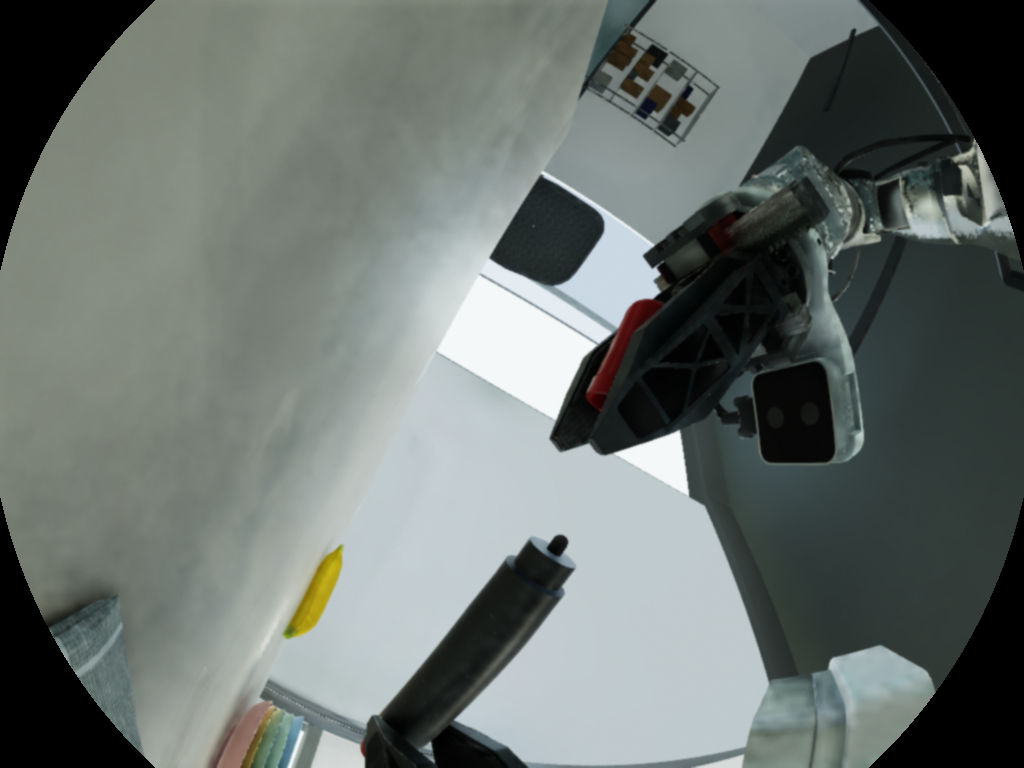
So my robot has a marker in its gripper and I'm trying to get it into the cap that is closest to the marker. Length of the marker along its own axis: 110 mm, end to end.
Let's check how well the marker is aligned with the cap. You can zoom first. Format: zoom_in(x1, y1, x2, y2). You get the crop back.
zoom_in(380, 330, 790, 740)
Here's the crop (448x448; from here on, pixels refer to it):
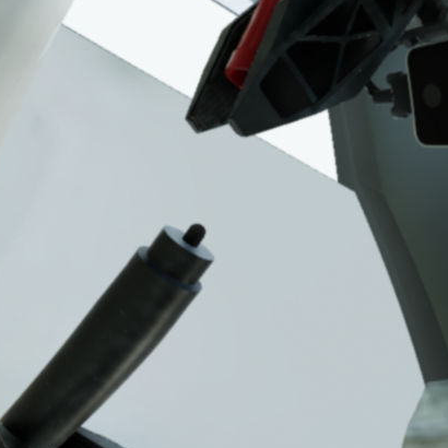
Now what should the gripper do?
Swing the marker's tail end 7° right and 7° towards the camera, pivoting on its leading end. Shift the marker 2.1 mm left. Then slide it straight in.
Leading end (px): (201, 224)
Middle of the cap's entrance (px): (258, 85)
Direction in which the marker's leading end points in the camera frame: [0.54, -0.83, 0.10]
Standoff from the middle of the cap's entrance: 35.7 mm
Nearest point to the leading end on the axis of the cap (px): (193, 220)
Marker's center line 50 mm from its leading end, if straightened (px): (102, 391)
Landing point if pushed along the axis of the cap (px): (266, 88)
